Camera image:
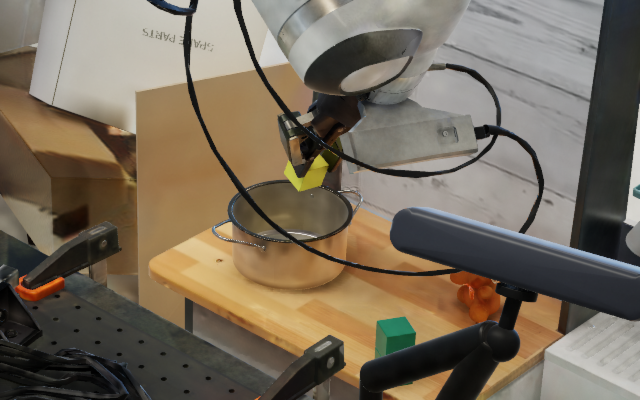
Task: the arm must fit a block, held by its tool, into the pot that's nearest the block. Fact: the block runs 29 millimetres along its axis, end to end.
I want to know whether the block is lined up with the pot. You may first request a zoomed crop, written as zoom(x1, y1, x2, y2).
zoom(210, 100, 440, 330)
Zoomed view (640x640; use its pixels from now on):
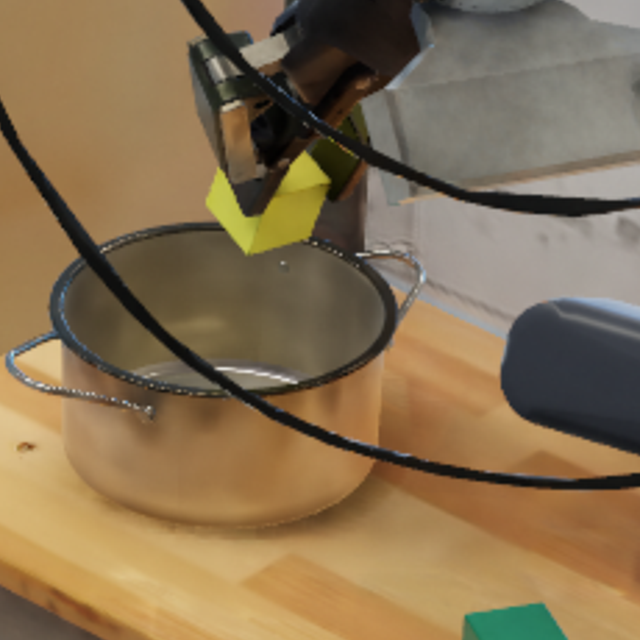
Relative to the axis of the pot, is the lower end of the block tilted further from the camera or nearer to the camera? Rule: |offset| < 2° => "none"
Further
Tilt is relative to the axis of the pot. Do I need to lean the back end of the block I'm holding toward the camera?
No.
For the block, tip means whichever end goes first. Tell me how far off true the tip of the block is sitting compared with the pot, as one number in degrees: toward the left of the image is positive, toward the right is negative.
14°
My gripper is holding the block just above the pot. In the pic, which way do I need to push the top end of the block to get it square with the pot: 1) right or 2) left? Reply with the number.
2
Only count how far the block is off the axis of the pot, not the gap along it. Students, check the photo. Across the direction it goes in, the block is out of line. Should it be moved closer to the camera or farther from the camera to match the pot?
Closer
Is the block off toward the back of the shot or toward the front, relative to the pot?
Toward the back
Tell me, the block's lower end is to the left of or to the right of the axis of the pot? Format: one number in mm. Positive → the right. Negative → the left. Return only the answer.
+11
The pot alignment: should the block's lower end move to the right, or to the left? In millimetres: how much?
11 mm left
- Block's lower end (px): [257, 221]
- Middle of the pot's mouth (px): [224, 305]
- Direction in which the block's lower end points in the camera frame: [-0.27, 0.70, 0.66]
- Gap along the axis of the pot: 31 mm
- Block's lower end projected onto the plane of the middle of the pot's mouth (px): [254, 295]
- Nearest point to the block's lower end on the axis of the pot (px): [226, 230]
